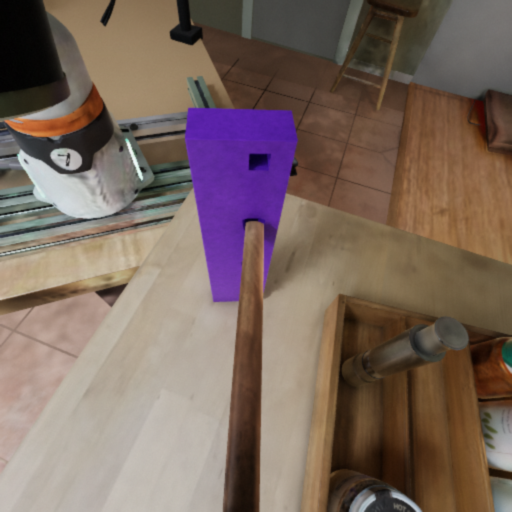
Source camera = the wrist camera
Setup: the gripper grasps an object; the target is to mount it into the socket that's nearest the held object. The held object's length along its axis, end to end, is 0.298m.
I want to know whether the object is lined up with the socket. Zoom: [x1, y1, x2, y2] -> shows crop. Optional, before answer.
[210, 200, 310, 300]
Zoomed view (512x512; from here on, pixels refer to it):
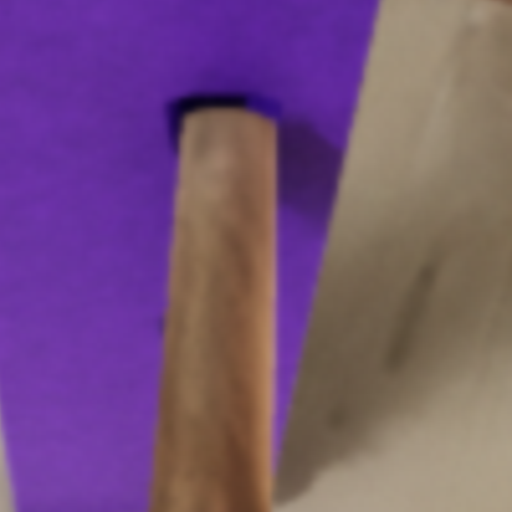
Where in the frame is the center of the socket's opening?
(222, 128)
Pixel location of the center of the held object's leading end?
(227, 134)
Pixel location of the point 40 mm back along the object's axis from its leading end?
(215, 388)
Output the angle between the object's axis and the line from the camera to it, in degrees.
53°
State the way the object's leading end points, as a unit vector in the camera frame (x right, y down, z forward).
[0.04, -0.86, 0.51]
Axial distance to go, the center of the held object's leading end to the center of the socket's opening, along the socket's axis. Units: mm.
3.1 mm
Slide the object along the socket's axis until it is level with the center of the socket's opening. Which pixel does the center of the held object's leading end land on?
(226, 117)
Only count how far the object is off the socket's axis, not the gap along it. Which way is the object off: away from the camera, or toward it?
toward
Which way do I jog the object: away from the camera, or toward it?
away
